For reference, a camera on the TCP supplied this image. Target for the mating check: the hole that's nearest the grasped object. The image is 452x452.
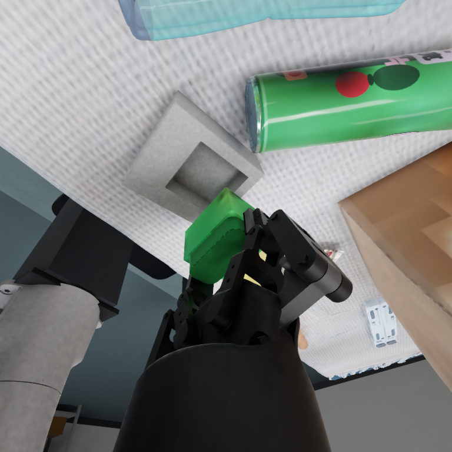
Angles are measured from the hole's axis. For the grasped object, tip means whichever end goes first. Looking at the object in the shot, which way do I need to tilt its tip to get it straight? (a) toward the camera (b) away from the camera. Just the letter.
a
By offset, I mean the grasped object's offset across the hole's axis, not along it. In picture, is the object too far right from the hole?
Yes
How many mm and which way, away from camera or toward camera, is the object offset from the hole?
26.3 mm away from the camera.
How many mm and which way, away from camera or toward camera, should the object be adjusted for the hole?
26.3 mm toward the camera.
